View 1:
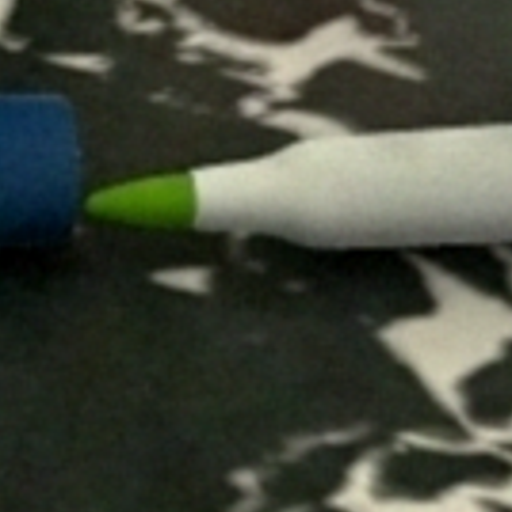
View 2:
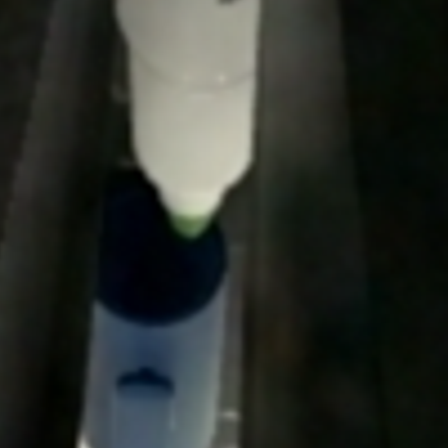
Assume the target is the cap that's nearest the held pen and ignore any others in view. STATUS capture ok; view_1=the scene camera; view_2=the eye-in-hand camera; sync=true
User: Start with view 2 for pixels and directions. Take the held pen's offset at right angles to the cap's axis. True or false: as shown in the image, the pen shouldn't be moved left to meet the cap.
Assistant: False

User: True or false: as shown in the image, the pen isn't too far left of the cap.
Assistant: True

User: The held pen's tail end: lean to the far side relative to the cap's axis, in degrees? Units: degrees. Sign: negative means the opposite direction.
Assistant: -1

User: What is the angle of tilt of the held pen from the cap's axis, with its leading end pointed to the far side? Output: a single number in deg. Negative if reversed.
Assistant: 1

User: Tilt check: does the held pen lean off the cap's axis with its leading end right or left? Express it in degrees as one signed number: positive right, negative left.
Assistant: 0

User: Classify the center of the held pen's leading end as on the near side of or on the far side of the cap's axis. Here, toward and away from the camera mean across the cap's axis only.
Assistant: Far side

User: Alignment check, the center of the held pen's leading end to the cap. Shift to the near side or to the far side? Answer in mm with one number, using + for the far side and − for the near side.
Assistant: -1.8
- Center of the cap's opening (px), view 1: (62, 168)
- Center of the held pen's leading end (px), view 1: (85, 206)
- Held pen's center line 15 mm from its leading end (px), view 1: (289, 194)
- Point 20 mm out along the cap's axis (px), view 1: (329, 161)
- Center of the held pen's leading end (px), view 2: (189, 227)
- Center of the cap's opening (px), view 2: (154, 255)
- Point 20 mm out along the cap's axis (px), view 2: (159, 144)
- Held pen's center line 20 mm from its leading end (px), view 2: (195, 119)
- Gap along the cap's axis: 1.3 mm
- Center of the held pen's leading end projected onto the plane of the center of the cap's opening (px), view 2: (188, 234)
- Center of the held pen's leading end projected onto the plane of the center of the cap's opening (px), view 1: (68, 206)

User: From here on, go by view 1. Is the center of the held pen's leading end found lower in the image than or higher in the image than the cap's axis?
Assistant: Lower

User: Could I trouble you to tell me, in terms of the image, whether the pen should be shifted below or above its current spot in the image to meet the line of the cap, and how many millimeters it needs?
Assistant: Above, 2.8 mm
